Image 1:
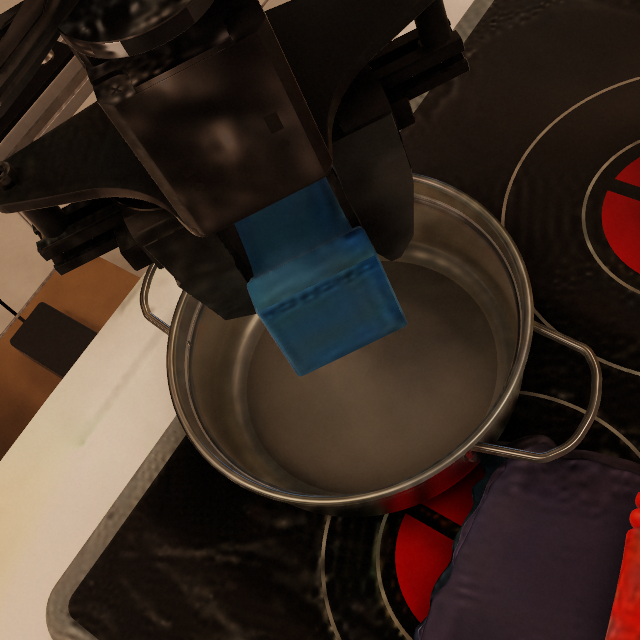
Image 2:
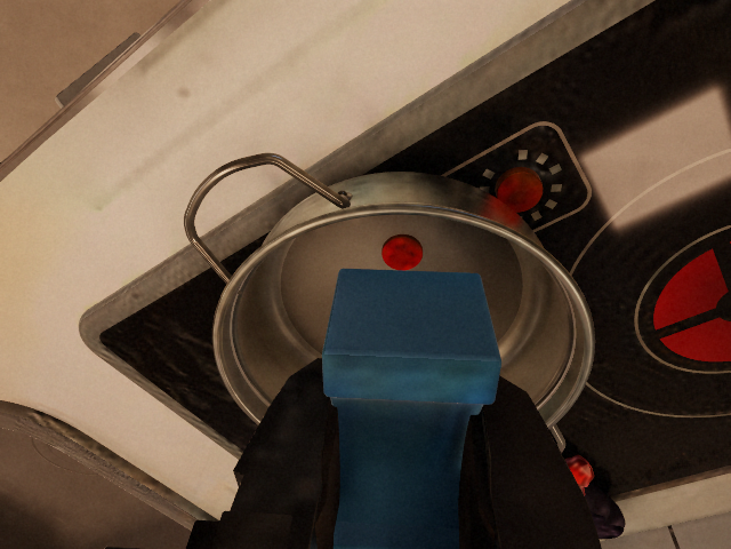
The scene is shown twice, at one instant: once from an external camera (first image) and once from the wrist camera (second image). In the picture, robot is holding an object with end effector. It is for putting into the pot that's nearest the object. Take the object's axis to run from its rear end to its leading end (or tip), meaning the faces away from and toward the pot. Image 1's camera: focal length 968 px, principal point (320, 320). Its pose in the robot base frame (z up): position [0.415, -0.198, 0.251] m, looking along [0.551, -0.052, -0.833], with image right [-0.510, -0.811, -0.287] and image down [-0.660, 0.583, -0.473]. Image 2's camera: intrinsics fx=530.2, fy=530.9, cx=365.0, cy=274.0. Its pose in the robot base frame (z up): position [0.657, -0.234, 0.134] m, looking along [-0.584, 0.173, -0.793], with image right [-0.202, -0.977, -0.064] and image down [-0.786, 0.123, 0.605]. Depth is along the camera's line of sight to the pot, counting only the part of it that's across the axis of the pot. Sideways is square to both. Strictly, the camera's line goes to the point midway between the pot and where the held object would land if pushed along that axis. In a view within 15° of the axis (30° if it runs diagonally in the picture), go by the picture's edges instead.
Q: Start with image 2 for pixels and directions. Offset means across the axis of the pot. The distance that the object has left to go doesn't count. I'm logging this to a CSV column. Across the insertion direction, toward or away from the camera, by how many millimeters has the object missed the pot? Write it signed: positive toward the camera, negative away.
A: 10

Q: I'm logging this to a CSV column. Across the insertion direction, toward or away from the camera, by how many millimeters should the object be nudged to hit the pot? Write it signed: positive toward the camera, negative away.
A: -10

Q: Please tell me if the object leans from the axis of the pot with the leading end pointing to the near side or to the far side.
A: far side
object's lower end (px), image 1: (315, 266)
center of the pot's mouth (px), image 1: (340, 321)
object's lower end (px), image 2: (403, 381)
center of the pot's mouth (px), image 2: (398, 369)
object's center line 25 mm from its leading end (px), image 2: (403, 469)
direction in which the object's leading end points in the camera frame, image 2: [0.06, -0.51, 0.86]
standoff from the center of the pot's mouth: 13 mm
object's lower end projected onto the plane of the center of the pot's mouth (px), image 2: (403, 342)
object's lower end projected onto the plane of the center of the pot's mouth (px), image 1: (329, 291)

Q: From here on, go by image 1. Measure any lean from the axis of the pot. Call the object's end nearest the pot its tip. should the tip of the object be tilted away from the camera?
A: yes

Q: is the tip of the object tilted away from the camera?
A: no
